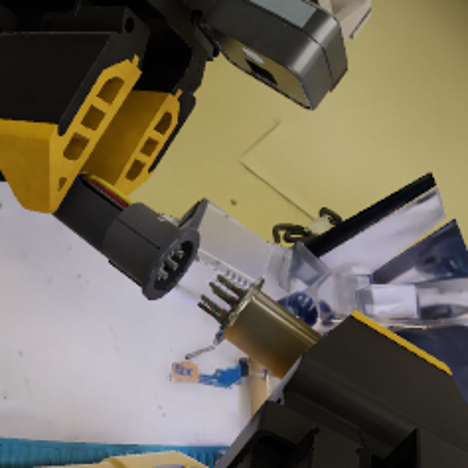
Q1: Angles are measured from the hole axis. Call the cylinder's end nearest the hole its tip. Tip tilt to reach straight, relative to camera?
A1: 5° away from the camera.
